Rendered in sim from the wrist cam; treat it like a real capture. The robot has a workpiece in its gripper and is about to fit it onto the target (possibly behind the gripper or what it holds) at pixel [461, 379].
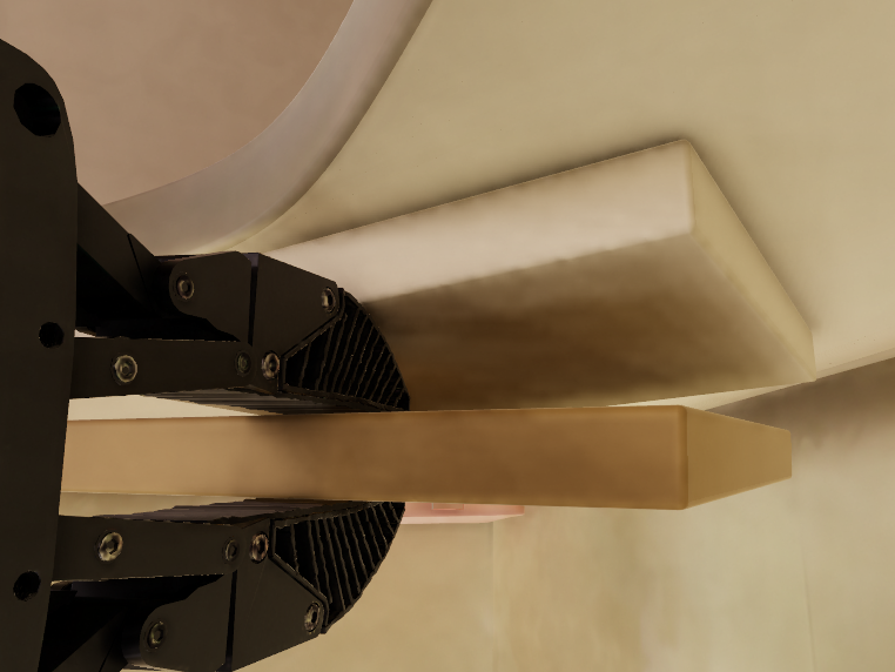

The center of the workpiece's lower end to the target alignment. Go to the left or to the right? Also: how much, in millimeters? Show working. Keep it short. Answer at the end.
Leading end at (435, 426), target at (461, 379)
Gap along the axis ≈ 17.8 mm
Pushed straight on, it lands at (436, 372)
Its miss has a component of 24.3 px to the left
Scale that way ≈ 3.05 px/mm
Offset = 24.3 / 3.05 = 8.0 mm
Final answer: Right, 8.0 mm
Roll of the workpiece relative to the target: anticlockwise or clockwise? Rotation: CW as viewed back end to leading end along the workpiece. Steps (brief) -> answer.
Across its leading end, its midline runs from (203, 430) to (757, 421)
Matched to the target, that would run from (217, 430) to (753, 420)
So it's rolled about 3° clockwise
Final answer: Clockwise
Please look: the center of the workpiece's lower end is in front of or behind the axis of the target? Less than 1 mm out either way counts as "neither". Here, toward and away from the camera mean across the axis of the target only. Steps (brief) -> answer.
Leading end at (435, 426), target at (461, 379)
Gap along the axis ≈ 17.8 mm
Pushed straight on, it lands at (436, 372)
Its miss has a component of 6.0 px toward the viewer
Scale that way ≈ 0.68 px/mm
Offset = 6.0 / 0.68 = 8.8 mm
Final answer: In front
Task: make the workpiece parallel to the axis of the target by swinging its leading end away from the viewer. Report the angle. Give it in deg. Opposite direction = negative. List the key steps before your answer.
If it were straight, the workpiece would be seen about 81° from end-on
It's seen about 88° from end-on
Its back end leans 88 - 81 = 7° away from the viewer, so its leading end points toward the viewer
Final answer: 7
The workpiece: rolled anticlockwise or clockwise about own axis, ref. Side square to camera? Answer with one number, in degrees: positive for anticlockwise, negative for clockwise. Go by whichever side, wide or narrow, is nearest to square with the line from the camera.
34
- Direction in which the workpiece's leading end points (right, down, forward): [0.00, -0.99, 0.12]
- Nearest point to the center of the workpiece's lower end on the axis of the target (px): (460, 430)
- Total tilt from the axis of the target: 7 degrees
